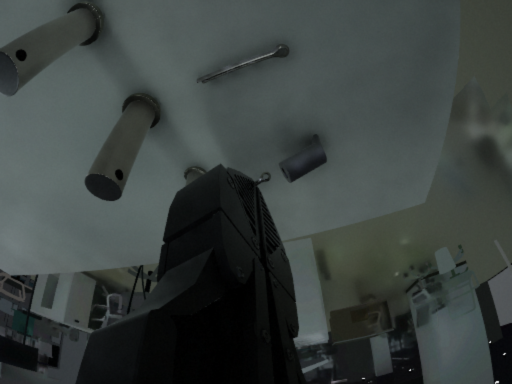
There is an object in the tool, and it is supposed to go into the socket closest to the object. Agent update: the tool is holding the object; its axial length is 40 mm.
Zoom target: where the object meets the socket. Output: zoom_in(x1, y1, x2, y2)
zoom_in(230, 130, 330, 230)
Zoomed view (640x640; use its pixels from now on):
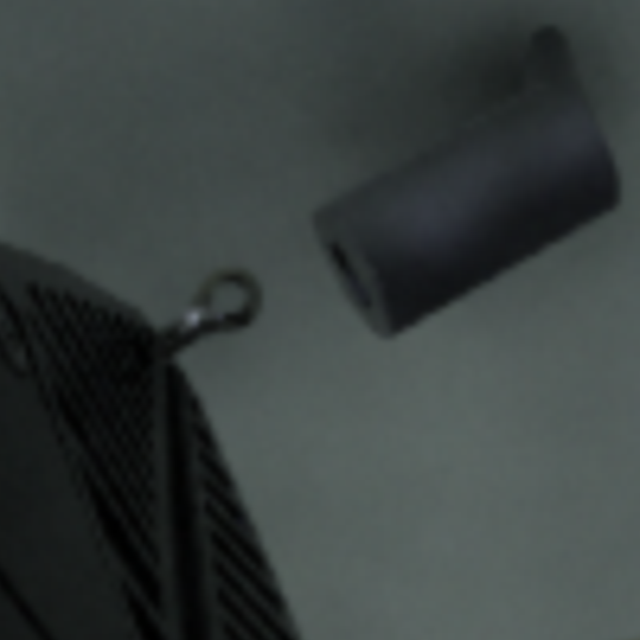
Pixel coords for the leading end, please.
(257, 279)
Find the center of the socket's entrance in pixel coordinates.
(350, 274)
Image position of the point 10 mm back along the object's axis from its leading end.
(174, 336)
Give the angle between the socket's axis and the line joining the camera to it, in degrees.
78 degrees
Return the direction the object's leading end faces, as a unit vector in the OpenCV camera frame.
[0.82, -0.57, 0.04]
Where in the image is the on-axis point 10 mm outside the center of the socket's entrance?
(265, 322)
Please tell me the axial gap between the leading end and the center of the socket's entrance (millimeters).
9 mm
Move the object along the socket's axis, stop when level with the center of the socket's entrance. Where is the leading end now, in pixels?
(330, 238)
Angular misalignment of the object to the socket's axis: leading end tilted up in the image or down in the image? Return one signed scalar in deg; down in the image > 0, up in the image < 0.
-5
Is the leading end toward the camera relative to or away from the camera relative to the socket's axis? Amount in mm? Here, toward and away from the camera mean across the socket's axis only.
Hard to tell from this view: somewhere between 5 mm toward and 8 mm away. I'd look again from closer, or from another side.
